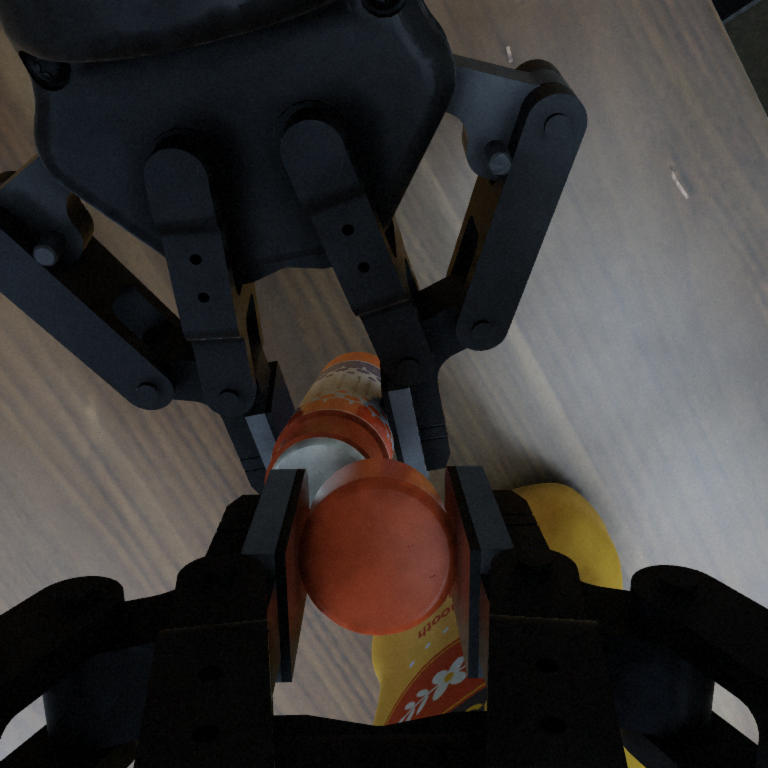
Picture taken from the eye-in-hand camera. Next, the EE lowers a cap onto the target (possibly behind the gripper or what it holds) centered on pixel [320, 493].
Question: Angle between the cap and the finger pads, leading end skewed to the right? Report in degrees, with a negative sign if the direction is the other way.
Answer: 0
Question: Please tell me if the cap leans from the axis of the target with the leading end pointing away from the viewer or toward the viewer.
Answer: away
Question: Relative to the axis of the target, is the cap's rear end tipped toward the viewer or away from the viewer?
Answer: toward
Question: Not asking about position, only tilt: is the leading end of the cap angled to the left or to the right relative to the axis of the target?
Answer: left
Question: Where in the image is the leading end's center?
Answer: (377, 526)
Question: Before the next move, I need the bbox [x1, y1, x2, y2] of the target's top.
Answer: [266, 440, 374, 543]
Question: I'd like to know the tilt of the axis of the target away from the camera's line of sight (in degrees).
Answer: 21
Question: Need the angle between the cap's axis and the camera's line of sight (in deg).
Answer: 12
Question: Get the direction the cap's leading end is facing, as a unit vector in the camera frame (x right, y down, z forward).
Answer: [-0.02, -0.04, 1.00]
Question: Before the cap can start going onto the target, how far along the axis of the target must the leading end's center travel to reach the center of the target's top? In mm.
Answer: 9 mm
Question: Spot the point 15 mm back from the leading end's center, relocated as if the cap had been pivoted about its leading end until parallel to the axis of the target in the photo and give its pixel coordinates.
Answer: (371, 557)
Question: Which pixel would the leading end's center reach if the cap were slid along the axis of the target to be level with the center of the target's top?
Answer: (380, 511)
